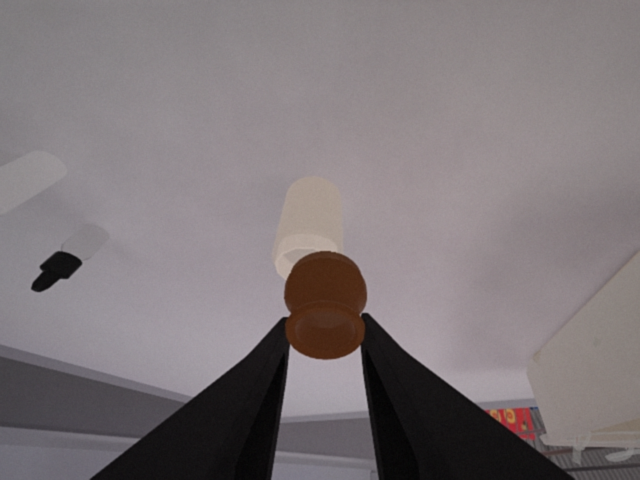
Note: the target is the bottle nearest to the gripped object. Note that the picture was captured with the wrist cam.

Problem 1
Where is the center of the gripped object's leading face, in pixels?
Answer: (325, 281)
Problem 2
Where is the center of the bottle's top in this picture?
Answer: (306, 268)
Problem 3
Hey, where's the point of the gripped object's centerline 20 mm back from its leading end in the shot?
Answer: (325, 310)
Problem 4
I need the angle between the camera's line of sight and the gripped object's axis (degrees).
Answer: 39
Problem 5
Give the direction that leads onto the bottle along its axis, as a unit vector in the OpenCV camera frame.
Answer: [0.04, -0.70, 0.71]
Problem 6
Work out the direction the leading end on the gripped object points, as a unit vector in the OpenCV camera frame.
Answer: [0.03, -0.49, 0.87]
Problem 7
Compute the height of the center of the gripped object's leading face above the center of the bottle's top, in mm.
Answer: 7.5
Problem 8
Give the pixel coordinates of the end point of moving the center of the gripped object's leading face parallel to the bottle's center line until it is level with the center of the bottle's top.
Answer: (325, 270)
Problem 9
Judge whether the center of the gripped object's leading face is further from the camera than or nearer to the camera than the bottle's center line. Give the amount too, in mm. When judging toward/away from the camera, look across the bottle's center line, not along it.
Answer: 1.1 mm further
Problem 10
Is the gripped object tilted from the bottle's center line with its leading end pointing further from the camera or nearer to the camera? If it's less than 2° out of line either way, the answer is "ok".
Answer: further
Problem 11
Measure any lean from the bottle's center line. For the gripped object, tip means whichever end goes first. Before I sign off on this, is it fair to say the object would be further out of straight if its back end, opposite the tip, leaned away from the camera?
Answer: No
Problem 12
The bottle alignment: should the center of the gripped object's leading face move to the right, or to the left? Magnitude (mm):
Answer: 10.6 mm left
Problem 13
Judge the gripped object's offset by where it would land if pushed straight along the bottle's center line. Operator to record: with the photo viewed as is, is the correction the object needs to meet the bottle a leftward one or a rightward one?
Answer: Leftward
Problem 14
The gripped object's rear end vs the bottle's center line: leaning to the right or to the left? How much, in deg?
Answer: 0°
